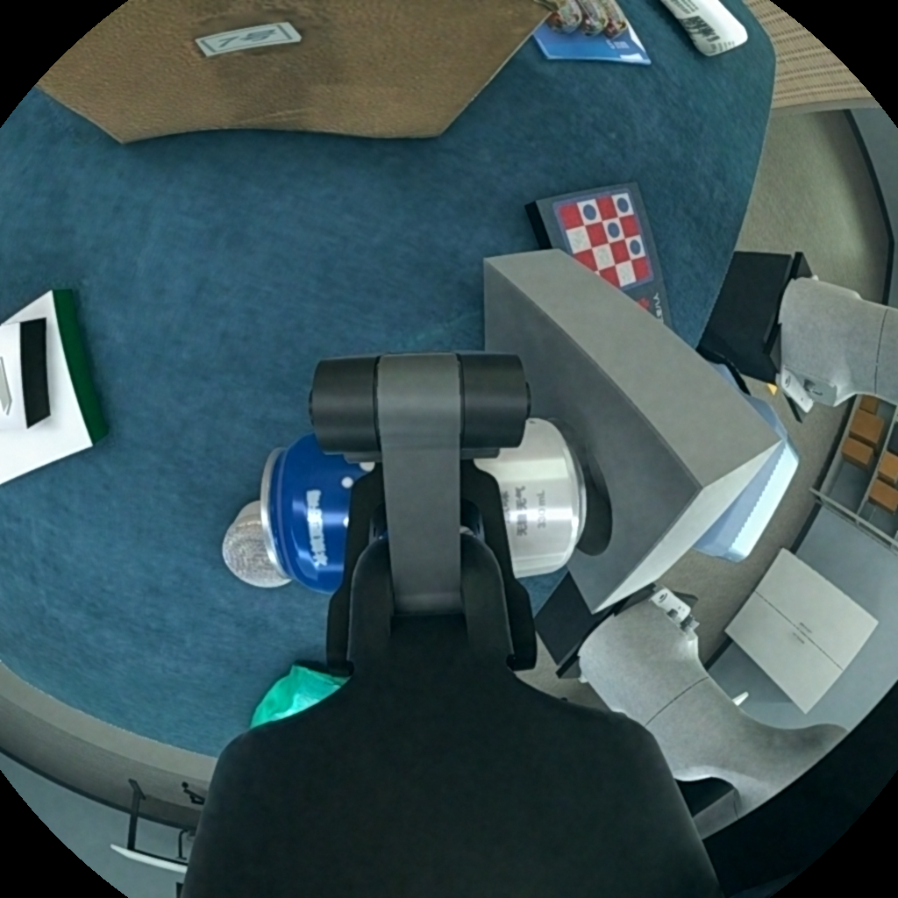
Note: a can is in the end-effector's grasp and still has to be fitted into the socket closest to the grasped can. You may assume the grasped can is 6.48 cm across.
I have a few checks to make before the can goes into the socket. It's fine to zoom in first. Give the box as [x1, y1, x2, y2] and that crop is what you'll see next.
[260, 290, 770, 800]
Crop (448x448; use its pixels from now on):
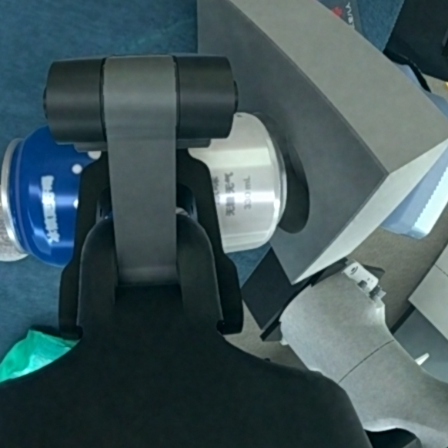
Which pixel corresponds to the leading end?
[263, 178]
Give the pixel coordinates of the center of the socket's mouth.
[272, 174]
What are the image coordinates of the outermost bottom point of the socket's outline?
[293, 233]
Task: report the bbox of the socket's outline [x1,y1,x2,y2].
[242, 112, 309, 233]
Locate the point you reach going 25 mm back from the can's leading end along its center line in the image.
[214, 183]
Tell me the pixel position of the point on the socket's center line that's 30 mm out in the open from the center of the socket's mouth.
[221, 193]
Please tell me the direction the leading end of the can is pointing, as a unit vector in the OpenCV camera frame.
[0.99, -0.06, 0.14]
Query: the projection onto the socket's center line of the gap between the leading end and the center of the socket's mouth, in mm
10
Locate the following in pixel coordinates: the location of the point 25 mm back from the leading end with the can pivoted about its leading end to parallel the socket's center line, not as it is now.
[217, 196]
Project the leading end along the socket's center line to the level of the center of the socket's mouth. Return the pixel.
[281, 171]
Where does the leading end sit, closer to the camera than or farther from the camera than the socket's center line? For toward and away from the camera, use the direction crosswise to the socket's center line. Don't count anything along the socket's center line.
closer
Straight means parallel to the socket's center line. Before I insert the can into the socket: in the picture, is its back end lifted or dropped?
Lifted
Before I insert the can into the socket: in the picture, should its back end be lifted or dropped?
Dropped
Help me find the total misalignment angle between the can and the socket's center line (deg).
13.8
